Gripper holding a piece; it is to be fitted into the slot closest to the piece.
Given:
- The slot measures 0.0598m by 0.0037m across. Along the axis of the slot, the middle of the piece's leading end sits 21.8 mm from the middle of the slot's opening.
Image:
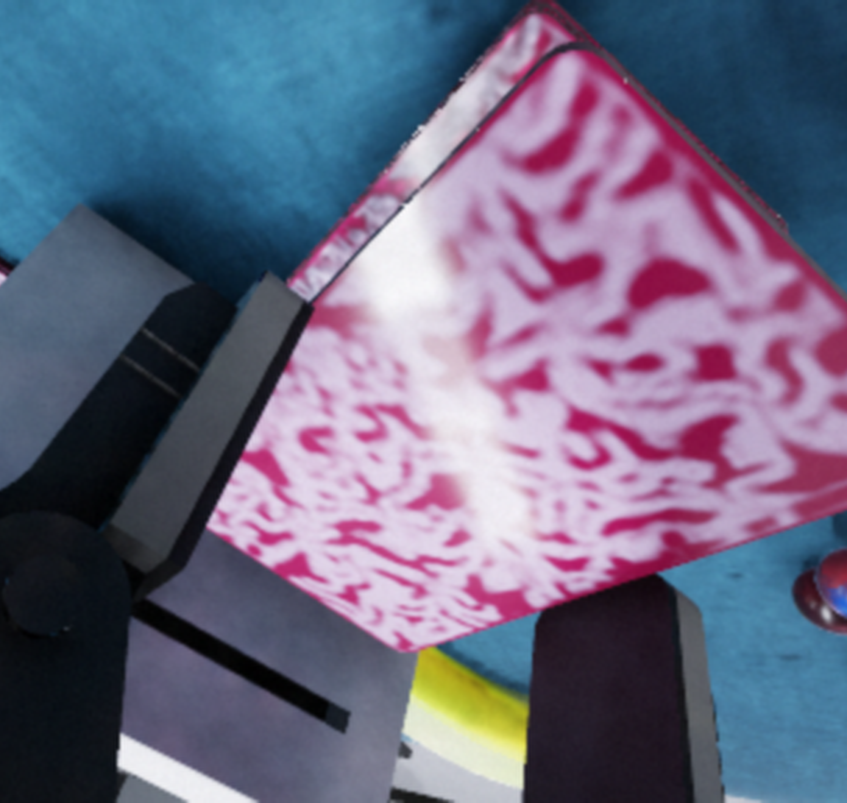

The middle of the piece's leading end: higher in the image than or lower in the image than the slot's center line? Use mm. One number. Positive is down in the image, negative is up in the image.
-5.8
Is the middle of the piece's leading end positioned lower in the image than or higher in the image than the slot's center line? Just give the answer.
higher
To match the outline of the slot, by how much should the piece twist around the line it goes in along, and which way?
Anticlockwise, 1.5°.
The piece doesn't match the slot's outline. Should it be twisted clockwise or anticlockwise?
anticlockwise
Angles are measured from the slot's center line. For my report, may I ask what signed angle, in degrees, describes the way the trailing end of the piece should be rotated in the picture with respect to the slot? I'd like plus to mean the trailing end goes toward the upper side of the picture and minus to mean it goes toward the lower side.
-1.8°
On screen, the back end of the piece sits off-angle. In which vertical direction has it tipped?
Up
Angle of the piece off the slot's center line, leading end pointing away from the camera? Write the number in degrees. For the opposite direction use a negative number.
-3.6
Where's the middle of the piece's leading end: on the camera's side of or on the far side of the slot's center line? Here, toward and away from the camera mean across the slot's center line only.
far side
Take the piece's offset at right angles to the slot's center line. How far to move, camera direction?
8.9 mm toward the camera.
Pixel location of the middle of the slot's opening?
(202, 642)
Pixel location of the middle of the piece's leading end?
(280, 569)
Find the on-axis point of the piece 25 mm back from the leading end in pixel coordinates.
(366, 519)
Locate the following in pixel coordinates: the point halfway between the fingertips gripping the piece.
(443, 487)
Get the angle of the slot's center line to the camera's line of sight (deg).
24.6
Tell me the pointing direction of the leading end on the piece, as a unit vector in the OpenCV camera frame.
[-0.54, 0.47, 0.69]
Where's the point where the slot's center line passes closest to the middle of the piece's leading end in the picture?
(253, 620)
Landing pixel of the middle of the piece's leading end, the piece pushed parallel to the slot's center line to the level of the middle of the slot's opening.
(228, 596)
